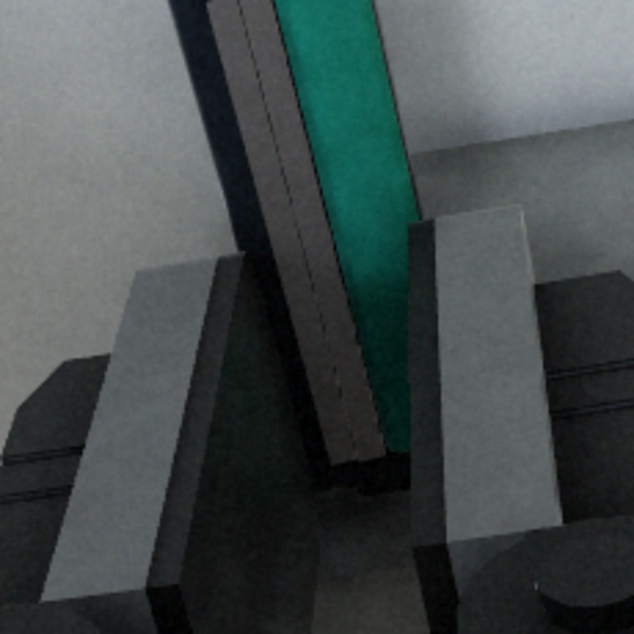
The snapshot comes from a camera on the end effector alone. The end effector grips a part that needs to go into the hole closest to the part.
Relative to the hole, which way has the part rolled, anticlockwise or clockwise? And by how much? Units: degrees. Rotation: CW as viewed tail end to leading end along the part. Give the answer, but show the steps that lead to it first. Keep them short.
Across its leading end, its midline runs from (304, 472) to (474, 450)
Matched to the hole, that would run from (303, 474) to (473, 448)
So it's rolled about 2° clockwise
Answer: 2° clockwise

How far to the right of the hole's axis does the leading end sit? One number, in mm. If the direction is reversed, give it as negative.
-1.8

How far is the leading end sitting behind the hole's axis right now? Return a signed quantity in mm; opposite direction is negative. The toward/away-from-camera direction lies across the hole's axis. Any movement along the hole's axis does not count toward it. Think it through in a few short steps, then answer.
Leading end at (388, 461), hole at (414, 455)
Gap along the axis ≈ 4.2 mm
Pushed straight in, it lands at (398, 501)
Its miss has a component of 40.3 px toward the viewer
Scale that way ≈ 11.72 px/mm
Offset = 40.3 / 11.72 = 3.4 mm
Answer: -3.4

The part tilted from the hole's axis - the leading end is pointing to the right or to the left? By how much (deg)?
0°

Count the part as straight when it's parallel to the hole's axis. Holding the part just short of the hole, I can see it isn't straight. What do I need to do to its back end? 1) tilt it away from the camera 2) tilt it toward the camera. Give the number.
2

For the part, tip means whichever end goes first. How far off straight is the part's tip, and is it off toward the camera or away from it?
10°, toward the camera

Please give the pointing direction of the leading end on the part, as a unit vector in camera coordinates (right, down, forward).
[0.22, 0.79, 0.58]

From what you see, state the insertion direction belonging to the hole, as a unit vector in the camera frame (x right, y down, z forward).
[0.19, 0.68, 0.71]

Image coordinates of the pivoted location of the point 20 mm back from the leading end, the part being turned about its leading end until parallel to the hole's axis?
(335, 250)

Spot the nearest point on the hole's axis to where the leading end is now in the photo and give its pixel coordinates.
(405, 415)
